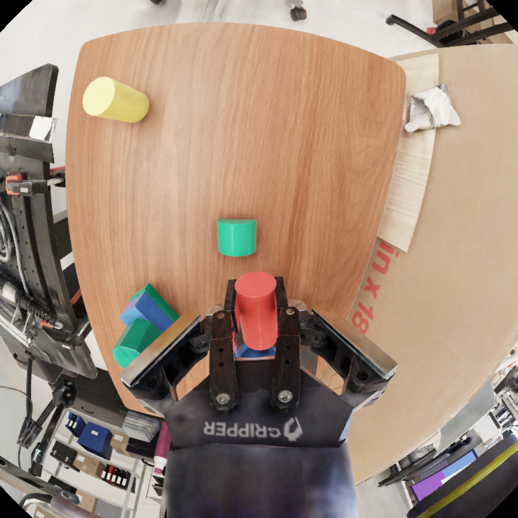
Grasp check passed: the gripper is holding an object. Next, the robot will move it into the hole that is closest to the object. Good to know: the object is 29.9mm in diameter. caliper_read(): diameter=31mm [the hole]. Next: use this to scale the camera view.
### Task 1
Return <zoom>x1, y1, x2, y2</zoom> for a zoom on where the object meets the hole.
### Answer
<zoom>190, 270, 330, 410</zoom>
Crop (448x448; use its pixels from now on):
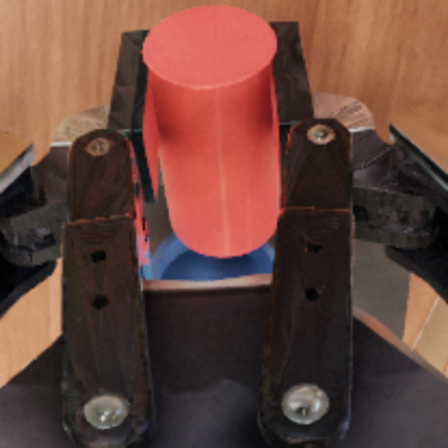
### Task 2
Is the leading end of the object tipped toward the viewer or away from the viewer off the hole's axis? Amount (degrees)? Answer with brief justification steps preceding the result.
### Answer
If it were straight, the object would be seen about 32° from end-on
It's seen about 39° from end-on
Its rear end leans 39 - 32 = 7° away from the viewer, so its leading end points toward the viewer
Answer: 7 deg toward
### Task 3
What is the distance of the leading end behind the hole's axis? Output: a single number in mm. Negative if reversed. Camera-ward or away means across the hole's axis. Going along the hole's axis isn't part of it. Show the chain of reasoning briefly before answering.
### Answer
Leading end at (225, 214), hole at (216, 275)
Gap along the axis ≈ 2.5 mm
Pushed straight in, it lands at (224, 219)
Its miss has a component of 56.7 px away from the viewer
Scale that way ≈ 3.14 px/mm
Offset = 56.7 / 3.14 = 18.1 mm
Answer: 18.1
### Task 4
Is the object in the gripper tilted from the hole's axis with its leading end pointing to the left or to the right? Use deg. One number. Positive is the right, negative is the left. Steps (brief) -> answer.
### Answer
Leading end at (225, 214)
50 mm back along its center line: (212, 79)
If it were straight, that would be at (235, 96)
The difference has a component of 24.3 px to the left
At about 4.42 px/mm, that's 24.3 / 4.42 = 5.5 mm
Its rear end leans asin(5.5 / 50) = 6° that way, so its leading end points to the right
Answer: 6
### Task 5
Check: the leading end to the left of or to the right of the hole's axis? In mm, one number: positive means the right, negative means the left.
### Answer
1.0
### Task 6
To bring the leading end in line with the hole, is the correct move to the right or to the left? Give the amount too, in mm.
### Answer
1.0 mm left
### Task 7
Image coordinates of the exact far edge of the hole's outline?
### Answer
(220, 227)
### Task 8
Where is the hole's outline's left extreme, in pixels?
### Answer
(157, 270)
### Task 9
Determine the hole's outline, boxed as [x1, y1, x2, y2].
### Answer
[157, 226, 275, 328]
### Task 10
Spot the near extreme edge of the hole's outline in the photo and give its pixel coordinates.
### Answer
(211, 328)
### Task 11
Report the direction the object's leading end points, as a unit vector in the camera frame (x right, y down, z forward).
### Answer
[0.06, 0.84, 0.54]
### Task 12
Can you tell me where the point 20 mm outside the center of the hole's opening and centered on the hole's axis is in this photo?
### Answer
(219, 238)
